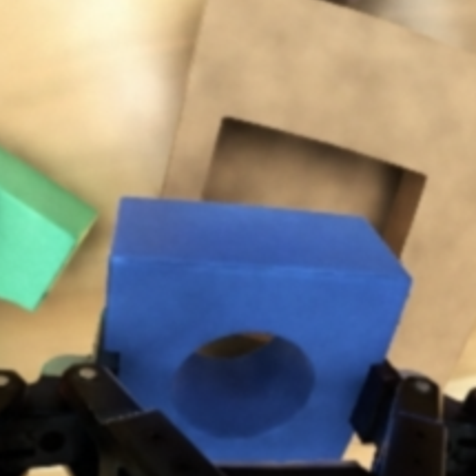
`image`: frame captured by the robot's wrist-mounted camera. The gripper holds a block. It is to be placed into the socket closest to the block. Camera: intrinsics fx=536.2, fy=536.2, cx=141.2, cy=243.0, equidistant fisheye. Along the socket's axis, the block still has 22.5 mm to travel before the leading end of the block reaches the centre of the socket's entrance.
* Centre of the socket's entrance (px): [298, 248]
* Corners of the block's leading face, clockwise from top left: [118, 193], [366, 214], [310, 400], [108, 391]
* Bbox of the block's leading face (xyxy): [108, 193, 366, 400]
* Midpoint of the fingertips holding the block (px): [228, 333]
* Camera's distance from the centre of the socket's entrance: 19.3 cm
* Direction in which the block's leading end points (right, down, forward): [0.02, -0.45, 0.89]
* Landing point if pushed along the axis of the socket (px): [227, 285]
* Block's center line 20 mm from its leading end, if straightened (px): [231, 342]

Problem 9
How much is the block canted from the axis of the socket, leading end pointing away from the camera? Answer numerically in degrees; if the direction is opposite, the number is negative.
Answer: -10

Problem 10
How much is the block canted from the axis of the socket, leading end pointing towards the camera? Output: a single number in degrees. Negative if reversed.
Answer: 10

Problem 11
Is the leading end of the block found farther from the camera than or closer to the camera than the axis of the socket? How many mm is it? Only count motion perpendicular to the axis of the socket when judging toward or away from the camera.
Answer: 6.9 mm farther

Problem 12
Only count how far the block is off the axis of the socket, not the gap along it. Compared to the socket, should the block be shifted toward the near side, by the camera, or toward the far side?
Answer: Toward the near side, 6.9 mm.

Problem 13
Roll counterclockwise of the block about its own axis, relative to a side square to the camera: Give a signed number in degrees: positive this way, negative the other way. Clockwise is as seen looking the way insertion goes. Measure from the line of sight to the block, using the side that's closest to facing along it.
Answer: -18

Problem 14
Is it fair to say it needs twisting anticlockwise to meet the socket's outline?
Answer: No

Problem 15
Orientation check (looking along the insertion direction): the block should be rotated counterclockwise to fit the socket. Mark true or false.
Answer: False

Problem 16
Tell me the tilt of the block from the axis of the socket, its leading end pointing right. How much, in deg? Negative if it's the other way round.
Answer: -3
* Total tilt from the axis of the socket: 10°
